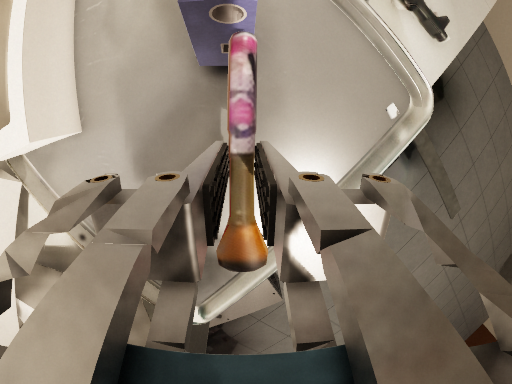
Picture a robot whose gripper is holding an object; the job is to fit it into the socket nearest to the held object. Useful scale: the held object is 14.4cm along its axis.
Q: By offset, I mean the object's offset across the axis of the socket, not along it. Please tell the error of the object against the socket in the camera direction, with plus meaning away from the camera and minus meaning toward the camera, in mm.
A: +6.3 mm

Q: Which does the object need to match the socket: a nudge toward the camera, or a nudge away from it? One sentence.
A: It needs a nudge toward the camera.

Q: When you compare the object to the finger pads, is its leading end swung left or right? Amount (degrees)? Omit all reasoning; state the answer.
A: 0 degrees

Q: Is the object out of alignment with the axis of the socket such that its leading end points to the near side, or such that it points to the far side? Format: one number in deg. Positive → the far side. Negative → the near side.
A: -10

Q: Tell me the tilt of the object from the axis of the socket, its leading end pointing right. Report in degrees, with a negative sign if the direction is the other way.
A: -2

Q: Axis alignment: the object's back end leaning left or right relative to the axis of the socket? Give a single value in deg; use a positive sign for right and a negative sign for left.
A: 2
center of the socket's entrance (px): [227, 14]
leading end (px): [243, 35]
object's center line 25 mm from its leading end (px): [242, 73]

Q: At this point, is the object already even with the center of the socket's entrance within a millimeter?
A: no
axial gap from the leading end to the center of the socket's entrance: 11.4 mm
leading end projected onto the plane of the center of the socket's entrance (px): [244, 21]
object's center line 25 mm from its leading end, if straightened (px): [241, 70]
